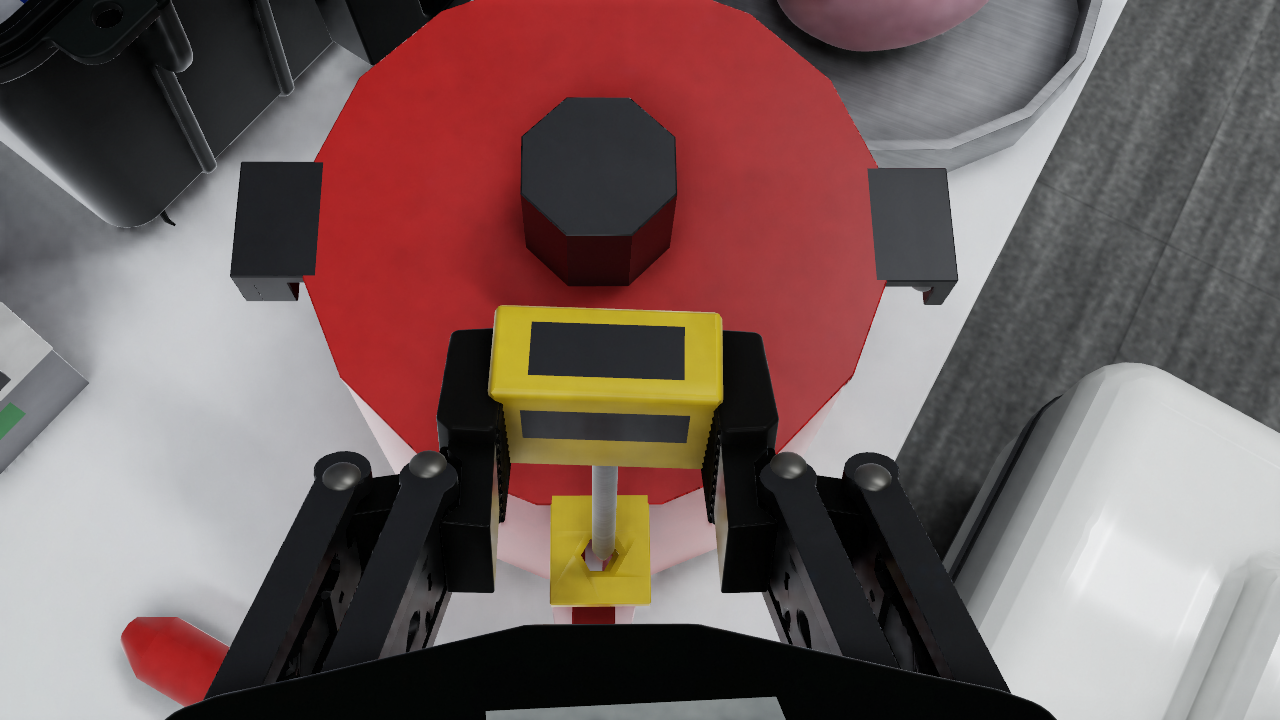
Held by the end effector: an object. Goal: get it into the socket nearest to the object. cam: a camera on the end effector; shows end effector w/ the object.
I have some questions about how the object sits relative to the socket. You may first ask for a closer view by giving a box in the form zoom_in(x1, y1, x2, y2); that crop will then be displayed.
zoom_in(540, 440, 680, 580)
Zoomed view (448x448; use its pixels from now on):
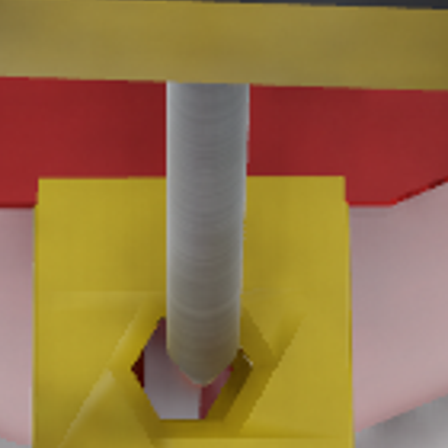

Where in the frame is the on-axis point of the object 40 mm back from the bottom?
[208, 65]

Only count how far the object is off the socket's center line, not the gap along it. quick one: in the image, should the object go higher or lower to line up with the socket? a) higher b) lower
a

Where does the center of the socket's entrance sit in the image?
[192, 364]

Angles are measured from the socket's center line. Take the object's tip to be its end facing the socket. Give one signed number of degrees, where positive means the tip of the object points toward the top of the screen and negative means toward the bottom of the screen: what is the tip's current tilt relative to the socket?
-10

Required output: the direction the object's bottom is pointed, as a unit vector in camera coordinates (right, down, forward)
[-0.03, 0.50, 0.87]

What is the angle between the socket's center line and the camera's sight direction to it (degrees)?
11°

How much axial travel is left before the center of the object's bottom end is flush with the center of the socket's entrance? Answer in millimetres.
Hard to tell from nearly end-on: probably 0 to 7 mm. A look from the side would settle it.

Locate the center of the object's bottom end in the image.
[202, 374]

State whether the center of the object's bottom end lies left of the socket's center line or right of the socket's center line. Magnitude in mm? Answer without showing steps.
Right, 0.6 mm

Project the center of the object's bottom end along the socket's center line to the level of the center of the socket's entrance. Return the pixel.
[201, 379]
